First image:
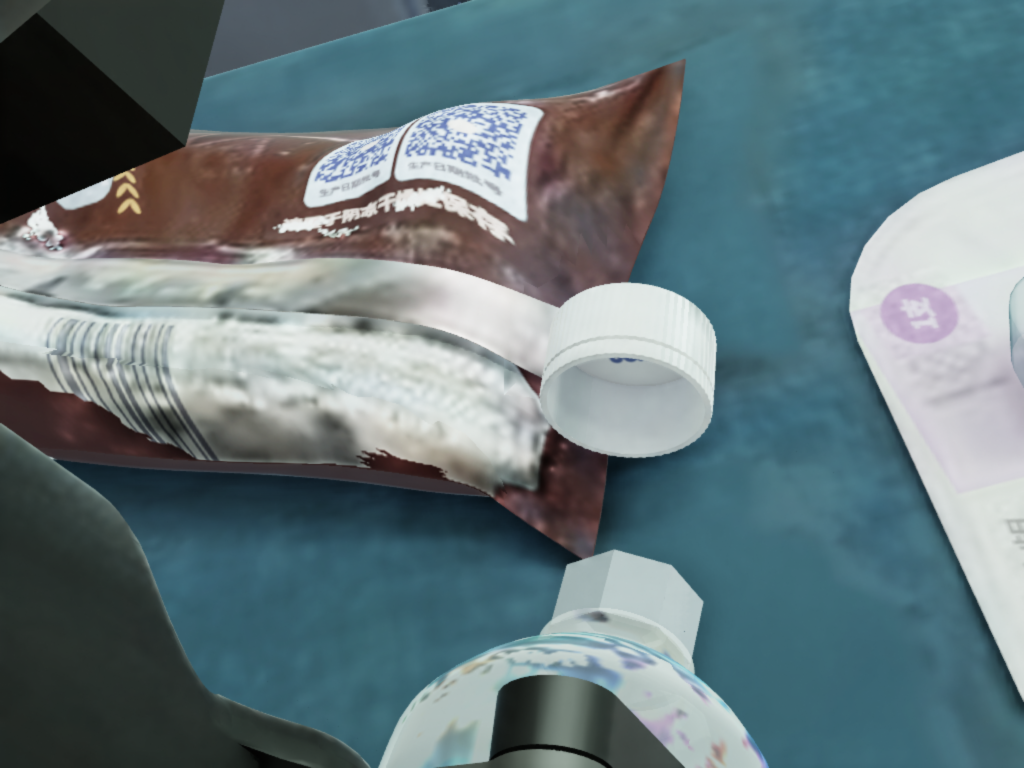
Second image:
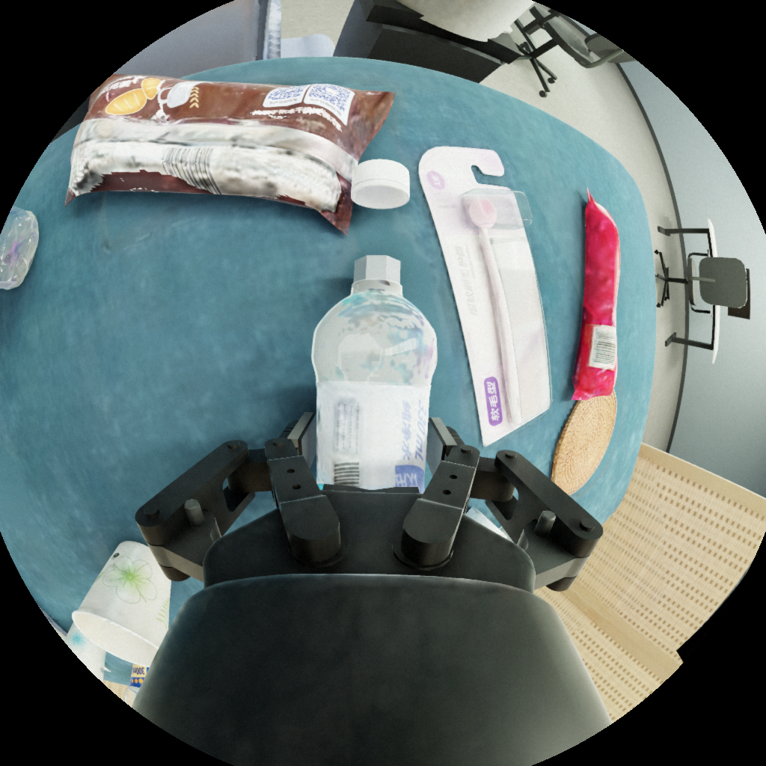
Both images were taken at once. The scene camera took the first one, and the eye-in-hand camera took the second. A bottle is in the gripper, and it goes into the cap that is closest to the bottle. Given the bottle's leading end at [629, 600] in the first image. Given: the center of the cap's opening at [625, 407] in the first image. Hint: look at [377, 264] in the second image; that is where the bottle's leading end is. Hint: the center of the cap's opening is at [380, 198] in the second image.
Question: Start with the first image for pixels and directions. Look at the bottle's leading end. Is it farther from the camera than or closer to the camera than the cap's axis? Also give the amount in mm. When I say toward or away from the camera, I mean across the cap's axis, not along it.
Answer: 6 mm farther

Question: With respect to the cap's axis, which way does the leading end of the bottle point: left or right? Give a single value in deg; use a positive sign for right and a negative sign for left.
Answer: 6

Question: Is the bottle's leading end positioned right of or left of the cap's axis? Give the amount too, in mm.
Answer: 4 mm right

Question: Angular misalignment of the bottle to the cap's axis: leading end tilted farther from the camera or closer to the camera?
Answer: Farther

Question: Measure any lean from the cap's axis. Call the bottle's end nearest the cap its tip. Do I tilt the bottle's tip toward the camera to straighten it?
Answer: Yes.
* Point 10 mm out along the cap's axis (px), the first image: [620, 453]
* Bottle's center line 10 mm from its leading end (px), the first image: [618, 647]
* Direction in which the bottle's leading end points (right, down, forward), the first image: [0.22, -0.68, 0.70]
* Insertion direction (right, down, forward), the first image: [0.12, -0.78, 0.61]
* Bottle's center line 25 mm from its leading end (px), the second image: [376, 309]
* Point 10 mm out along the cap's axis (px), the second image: [379, 214]
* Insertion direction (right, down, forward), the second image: [0.03, -0.98, -0.20]
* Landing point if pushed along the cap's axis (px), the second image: [380, 203]
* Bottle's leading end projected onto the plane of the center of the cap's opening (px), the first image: [647, 429]

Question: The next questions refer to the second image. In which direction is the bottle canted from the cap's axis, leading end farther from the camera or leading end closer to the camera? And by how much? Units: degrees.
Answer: 10 degrees farther

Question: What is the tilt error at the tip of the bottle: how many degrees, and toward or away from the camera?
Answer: 10° away from the camera
